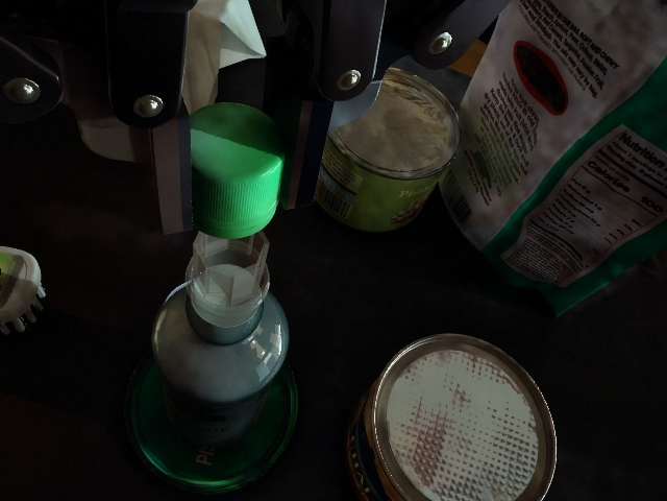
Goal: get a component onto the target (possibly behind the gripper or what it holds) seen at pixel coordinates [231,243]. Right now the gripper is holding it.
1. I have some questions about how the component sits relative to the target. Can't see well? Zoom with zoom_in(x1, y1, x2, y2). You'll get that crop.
zoom_in(70, 100, 330, 360)
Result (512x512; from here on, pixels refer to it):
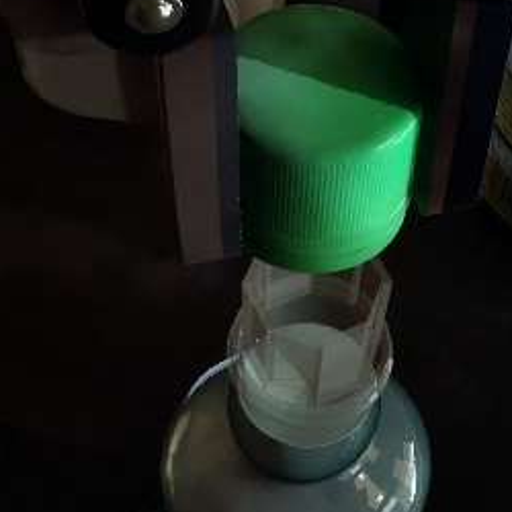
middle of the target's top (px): (318, 282)
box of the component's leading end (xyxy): [215, 124, 406, 273]
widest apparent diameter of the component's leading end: 191 px
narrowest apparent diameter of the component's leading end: 149 px
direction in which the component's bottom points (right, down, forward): [-0.18, 0.54, 0.82]
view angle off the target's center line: 30°
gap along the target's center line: 12.5 mm
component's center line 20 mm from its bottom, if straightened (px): (320, 99)
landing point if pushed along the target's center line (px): (307, 246)
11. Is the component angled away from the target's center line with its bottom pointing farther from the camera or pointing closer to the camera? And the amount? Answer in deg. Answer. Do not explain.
closer, 4°
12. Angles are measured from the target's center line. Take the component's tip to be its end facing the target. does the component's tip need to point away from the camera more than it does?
yes
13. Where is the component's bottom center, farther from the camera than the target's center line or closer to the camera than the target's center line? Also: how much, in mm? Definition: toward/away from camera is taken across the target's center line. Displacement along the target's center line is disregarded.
farther, 5.8 mm
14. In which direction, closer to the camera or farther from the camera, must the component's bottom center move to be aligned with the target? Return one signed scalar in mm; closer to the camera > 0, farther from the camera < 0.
5.8
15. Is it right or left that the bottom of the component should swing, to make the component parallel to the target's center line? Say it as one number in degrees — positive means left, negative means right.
1
